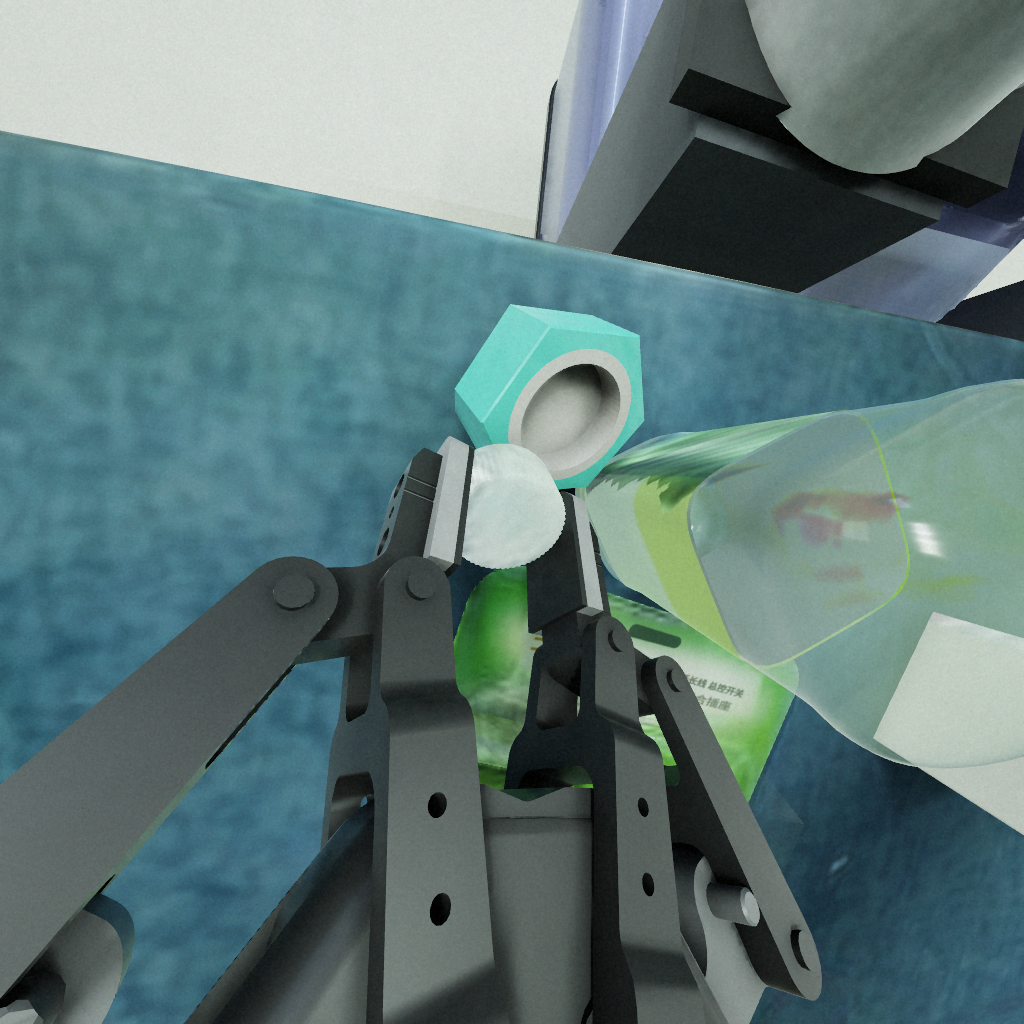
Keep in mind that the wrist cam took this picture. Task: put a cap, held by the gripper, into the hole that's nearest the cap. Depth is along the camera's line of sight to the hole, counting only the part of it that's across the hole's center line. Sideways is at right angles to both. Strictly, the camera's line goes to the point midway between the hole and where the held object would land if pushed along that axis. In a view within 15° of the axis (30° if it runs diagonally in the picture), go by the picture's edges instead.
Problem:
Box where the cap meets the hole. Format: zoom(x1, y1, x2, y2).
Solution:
zoom(310, 190, 780, 660)
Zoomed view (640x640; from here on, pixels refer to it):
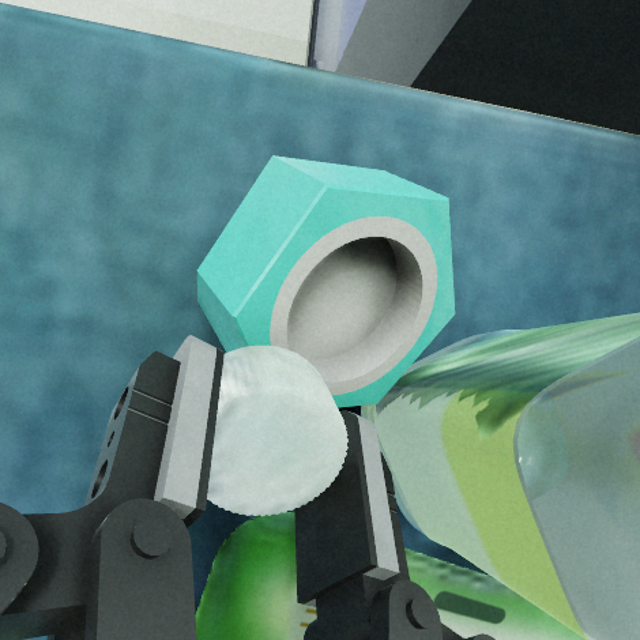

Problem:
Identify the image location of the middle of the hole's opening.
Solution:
[357, 315]

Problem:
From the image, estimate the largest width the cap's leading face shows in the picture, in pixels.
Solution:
144 px

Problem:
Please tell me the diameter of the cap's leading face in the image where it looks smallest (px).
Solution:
121 px

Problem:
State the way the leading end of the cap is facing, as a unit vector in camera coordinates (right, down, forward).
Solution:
[-0.17, -0.58, 0.80]

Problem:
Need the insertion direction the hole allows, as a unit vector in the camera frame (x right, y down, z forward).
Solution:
[-0.39, -0.60, 0.70]

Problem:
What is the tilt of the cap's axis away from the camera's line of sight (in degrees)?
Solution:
33°

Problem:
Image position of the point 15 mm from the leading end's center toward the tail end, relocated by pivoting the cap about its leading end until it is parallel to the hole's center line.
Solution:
[284, 453]

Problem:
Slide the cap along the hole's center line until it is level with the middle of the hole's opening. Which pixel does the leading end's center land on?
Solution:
[249, 398]

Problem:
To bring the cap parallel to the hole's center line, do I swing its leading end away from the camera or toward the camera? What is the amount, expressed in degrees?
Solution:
toward, 12°

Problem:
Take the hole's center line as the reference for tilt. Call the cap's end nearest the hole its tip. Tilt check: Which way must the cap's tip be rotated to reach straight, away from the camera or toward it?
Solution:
The tip must be rotated 12° toward the camera.

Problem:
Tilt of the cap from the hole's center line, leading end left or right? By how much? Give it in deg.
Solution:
right, 8°

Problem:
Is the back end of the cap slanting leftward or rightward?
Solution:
It slants leftward.
